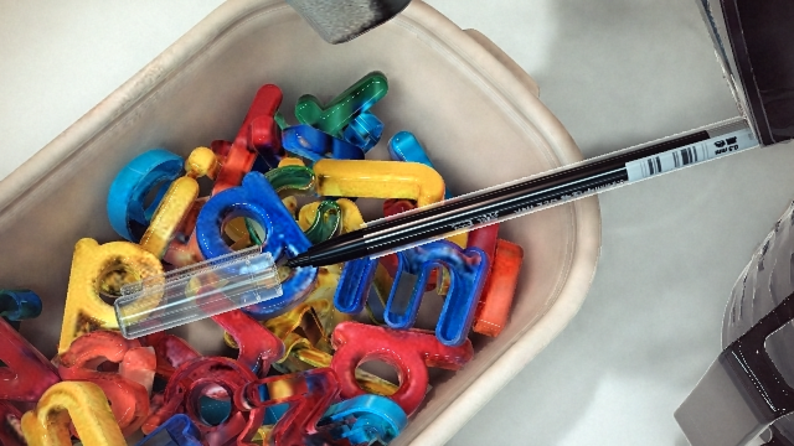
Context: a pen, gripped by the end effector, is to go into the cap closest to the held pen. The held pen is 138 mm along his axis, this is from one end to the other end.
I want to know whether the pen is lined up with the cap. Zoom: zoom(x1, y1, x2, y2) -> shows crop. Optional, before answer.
zoom(220, 200, 380, 360)
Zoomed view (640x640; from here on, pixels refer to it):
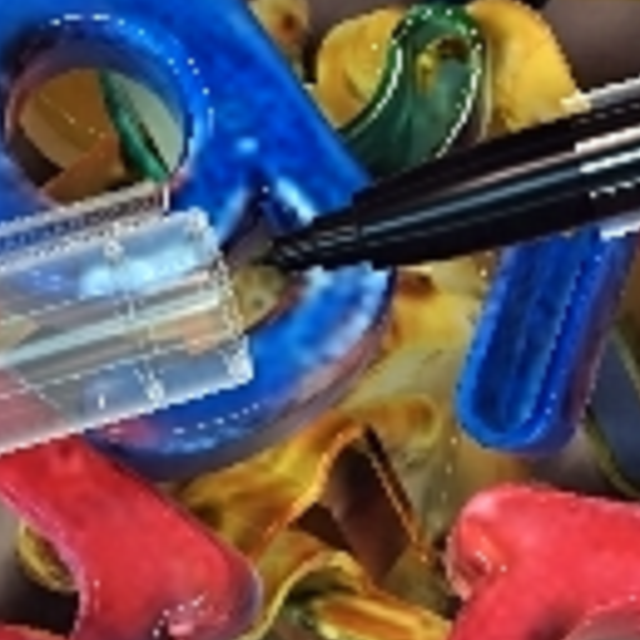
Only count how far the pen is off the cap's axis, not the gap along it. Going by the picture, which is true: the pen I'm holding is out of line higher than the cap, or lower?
higher
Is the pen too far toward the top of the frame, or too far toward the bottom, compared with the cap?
Too far toward the top
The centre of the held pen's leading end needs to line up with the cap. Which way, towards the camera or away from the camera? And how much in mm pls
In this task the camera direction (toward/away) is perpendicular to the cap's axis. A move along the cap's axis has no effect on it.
Hard to tell from this view: somewhere between 1.0 mm towards and 15.0 mm away. I'd look again from closer, or from another side.
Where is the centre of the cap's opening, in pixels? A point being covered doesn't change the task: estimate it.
[226, 293]
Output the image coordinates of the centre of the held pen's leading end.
[242, 267]
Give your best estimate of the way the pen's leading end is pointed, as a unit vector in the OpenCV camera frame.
[-0.96, 0.28, -0.03]
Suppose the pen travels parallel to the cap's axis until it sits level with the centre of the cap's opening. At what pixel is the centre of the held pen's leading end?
[214, 275]
